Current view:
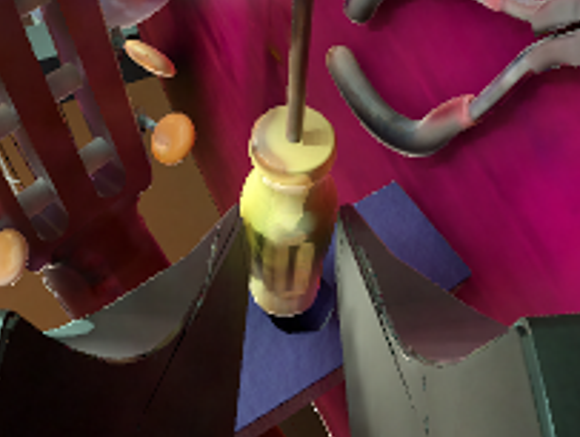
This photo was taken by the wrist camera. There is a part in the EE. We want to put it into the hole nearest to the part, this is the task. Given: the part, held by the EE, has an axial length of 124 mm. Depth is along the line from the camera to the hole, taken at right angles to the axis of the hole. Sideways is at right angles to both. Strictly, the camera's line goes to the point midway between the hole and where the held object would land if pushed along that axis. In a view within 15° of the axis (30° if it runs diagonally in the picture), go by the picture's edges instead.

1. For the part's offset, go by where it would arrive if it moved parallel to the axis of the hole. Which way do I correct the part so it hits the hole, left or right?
right
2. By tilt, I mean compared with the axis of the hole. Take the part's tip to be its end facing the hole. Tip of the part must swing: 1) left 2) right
1
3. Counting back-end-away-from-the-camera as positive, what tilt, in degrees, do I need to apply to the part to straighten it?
4 degrees
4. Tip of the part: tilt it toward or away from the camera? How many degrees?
Toward, 4°
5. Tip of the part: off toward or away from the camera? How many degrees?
Away, 4°
